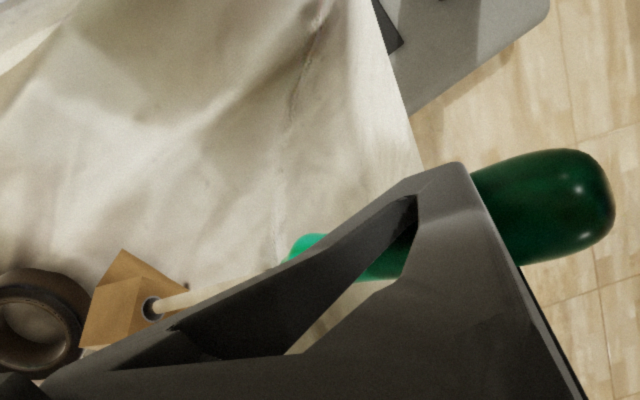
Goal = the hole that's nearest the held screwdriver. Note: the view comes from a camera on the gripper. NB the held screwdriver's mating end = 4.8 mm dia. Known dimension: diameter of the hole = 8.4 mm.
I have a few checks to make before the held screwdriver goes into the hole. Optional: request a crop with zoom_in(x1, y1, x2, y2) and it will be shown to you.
zoom_in(100, 260, 220, 380)
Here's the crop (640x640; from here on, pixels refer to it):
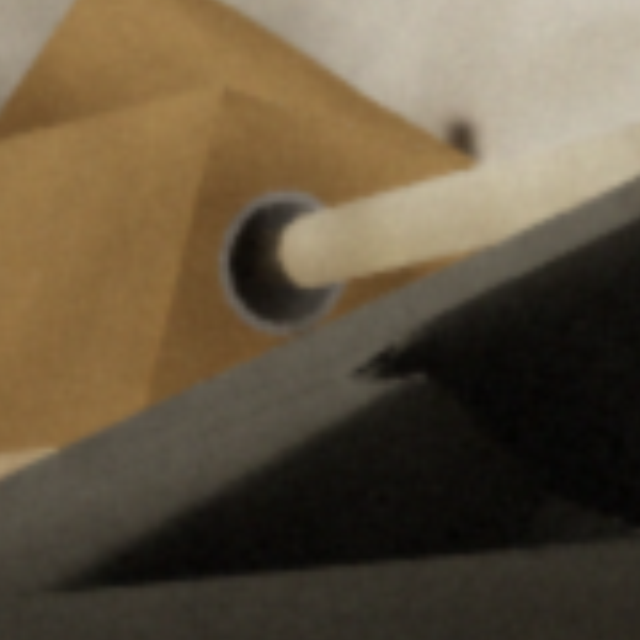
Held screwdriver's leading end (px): [255, 266]
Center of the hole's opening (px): [285, 261]
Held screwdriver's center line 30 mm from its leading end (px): [523, 195]
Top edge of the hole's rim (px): [278, 200]
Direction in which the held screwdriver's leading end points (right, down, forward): [-0.76, 0.28, 0.59]
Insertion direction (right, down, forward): [-0.76, 0.23, 0.60]
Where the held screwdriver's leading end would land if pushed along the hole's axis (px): [240, 268]
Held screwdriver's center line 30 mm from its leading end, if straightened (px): [523, 219]
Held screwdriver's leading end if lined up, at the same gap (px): [299, 259]
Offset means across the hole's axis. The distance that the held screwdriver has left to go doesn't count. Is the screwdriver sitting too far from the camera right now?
No
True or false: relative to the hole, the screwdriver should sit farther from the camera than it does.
True
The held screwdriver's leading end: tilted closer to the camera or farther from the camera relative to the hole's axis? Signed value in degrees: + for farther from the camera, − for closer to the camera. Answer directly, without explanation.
0
